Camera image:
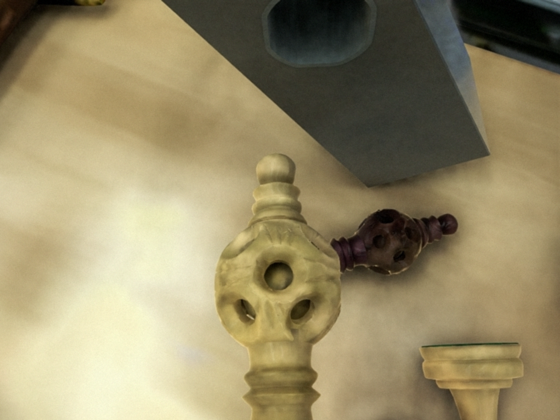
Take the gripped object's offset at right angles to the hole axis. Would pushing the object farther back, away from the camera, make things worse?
No
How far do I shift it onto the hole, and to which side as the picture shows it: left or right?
10 mm to the right
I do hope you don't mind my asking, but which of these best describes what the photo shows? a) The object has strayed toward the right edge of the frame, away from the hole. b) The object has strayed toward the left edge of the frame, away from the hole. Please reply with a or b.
b
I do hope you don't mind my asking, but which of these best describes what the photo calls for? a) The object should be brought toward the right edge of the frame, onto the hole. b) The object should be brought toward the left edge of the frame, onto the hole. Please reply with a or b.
a
